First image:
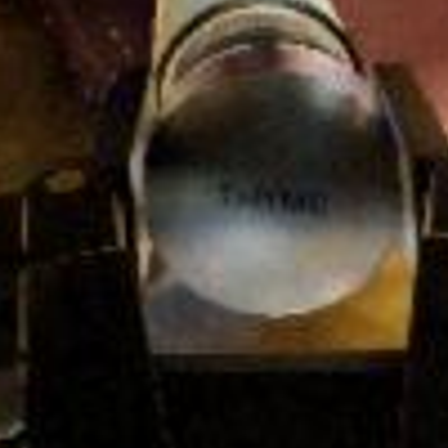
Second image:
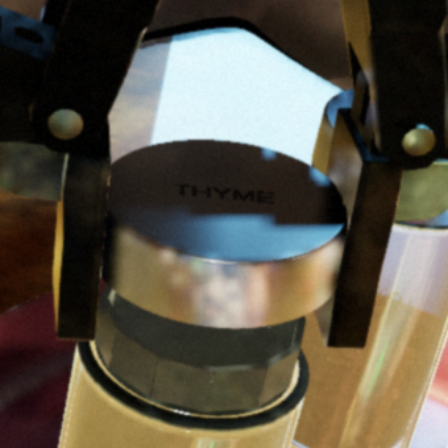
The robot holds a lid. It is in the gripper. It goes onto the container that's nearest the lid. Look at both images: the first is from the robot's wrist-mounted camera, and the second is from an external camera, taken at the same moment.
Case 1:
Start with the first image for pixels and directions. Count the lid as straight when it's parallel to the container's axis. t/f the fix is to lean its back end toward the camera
false
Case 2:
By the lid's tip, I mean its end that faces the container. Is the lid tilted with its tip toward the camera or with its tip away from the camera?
It's tilted 2° with its tip away from the camera.
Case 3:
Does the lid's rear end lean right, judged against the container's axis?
No
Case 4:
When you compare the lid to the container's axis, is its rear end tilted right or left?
Left
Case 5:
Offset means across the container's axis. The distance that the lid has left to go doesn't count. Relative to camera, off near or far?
Far
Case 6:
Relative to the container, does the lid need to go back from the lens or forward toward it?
Forward toward the lens, 1.5 mm.
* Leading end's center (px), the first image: (270, 160)
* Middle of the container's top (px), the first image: (264, 121)
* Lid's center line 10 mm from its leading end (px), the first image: (271, 189)
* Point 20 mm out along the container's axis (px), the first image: (277, 176)
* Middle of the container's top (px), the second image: (204, 307)
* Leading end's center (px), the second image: (216, 258)
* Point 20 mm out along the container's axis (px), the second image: (225, 213)
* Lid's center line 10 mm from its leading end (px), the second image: (221, 208)
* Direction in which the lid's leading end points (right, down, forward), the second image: [-0.08, 0.85, 0.53]
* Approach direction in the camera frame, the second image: [-0.17, 0.83, 0.53]
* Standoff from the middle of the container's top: 11.6 mm
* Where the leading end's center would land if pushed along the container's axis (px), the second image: (203, 312)
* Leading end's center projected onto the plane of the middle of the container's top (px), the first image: (263, 129)
